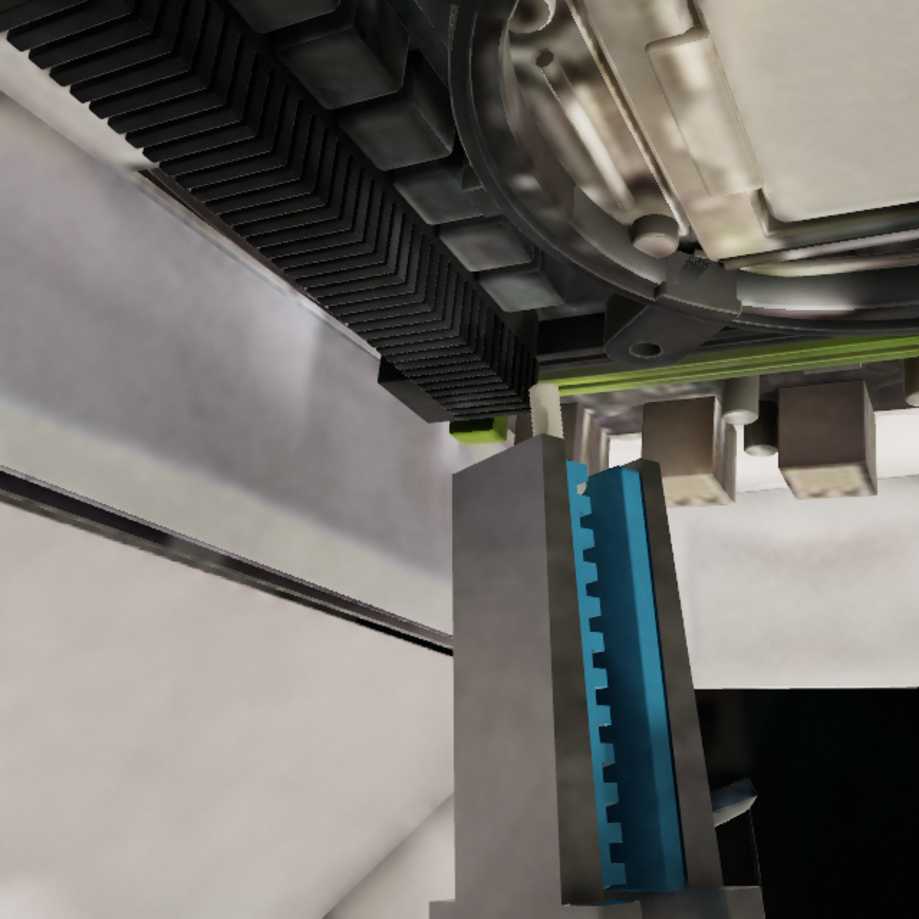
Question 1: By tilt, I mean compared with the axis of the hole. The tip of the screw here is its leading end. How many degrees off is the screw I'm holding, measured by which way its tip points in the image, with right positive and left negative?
-8.8°
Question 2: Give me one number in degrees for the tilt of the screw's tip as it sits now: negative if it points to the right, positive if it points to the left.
+8.8°
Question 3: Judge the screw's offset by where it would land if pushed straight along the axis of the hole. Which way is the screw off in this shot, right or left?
It's off to the left.
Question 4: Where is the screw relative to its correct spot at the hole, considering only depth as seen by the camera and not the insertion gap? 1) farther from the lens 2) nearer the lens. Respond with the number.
2
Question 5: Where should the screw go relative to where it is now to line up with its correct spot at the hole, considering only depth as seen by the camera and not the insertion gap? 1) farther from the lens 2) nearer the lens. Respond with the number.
1
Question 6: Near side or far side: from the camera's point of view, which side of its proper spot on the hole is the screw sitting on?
Near side
